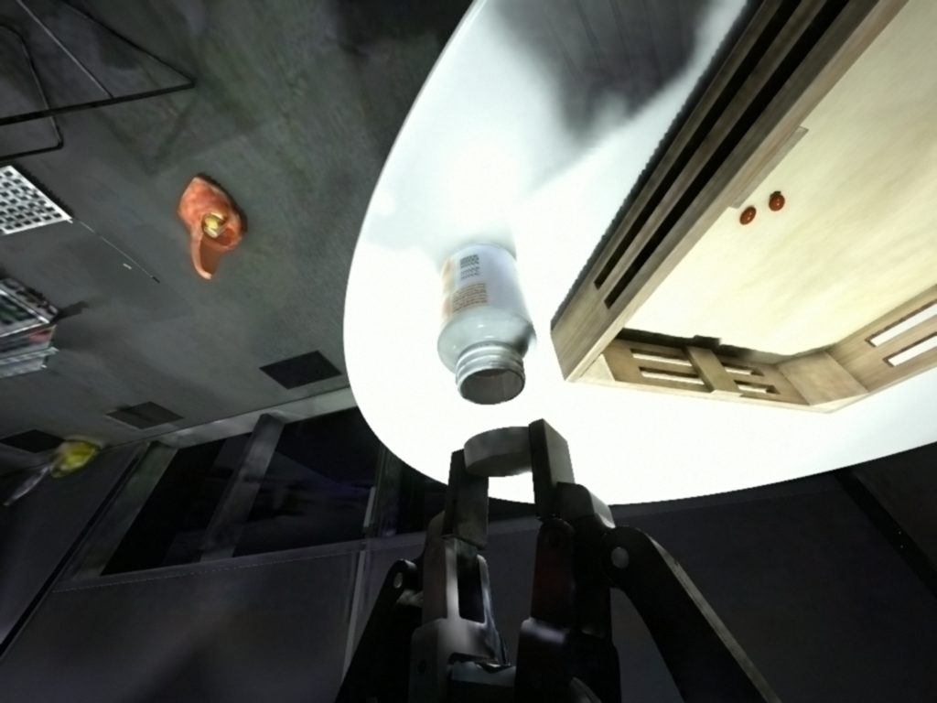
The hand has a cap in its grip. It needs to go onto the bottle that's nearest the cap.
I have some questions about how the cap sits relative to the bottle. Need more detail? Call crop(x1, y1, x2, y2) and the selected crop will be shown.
crop(400, 320, 560, 480)
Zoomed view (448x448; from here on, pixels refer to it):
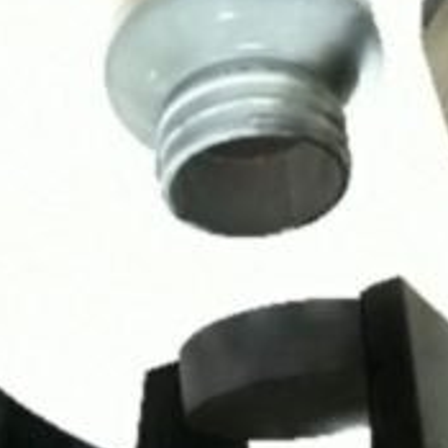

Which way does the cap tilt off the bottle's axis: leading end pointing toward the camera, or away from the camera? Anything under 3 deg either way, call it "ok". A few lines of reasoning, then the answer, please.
Leading end at [298, 343]
10 mm back along its center line: [308, 405]
If it were straight, that would be at [305, 403]
The difference has a component of 2.5 px away from the camera
At about 2.34 px/mm, that's 2.5 / 2.34 = 1.1 mm
Its rear end leans asin(1.1 / 10) = 6° that way, so its leading end points toward the camera
=> Toward

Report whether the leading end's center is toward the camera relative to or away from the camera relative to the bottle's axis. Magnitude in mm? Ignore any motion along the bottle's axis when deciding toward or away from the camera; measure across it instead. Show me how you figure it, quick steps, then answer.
Leading end at [298, 343], bottle at [255, 188]
Gap along the axis ≈ 26.8 mm
Pushed straight on, it lands at [281, 206]
Its miss has a component of 20.1 px away from the camera
Scale that way ≈ 3.03 px/mm
Offset = 20.1 / 3.03 = 6.6 mm
=> 6.6 mm away
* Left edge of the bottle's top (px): [160, 198]
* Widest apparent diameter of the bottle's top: 191 px
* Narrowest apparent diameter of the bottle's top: 108 px
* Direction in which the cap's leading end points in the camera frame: [-0.09, -0.81, 0.57]
